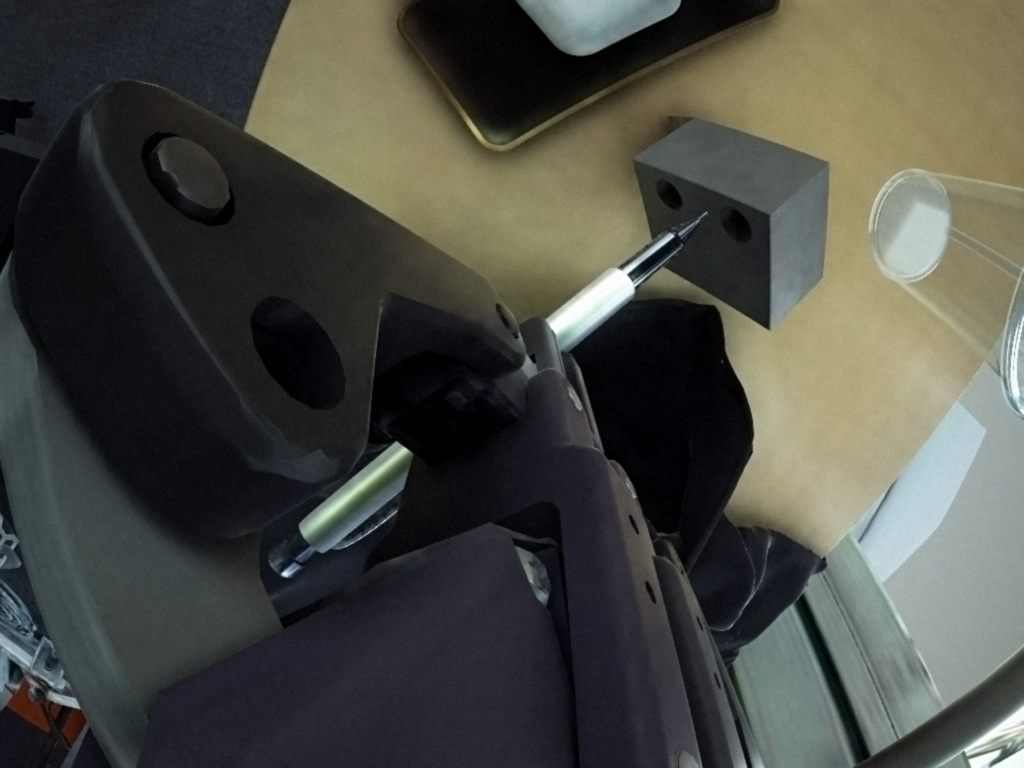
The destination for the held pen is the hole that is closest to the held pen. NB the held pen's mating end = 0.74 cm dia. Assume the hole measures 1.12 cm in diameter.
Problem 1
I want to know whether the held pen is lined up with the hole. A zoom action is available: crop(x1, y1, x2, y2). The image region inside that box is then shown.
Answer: crop(610, 130, 780, 300)
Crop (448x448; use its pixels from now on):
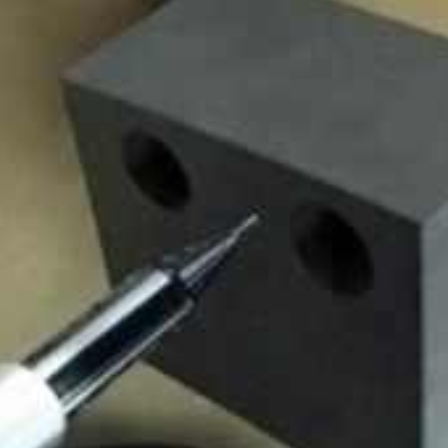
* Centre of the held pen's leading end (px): (255, 219)
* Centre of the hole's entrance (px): (330, 249)
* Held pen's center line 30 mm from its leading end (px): (66, 375)
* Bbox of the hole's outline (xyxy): [292, 206, 369, 292]
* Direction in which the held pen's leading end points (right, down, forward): [0.76, -0.63, 0.13]
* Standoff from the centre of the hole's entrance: 8.9 mm
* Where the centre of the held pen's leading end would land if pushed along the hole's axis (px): (304, 180)
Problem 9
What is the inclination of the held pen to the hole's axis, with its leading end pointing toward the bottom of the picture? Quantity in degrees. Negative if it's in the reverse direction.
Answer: -1
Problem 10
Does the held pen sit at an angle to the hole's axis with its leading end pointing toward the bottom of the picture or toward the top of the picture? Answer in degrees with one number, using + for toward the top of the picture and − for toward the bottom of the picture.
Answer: +1
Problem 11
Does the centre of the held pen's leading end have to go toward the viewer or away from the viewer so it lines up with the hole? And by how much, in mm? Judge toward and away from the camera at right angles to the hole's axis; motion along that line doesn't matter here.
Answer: Away, 4.5 mm
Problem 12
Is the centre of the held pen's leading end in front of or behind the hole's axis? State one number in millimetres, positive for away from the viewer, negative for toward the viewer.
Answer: -4.5
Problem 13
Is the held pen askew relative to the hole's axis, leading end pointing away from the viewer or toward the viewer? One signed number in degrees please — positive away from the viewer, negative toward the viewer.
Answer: +1
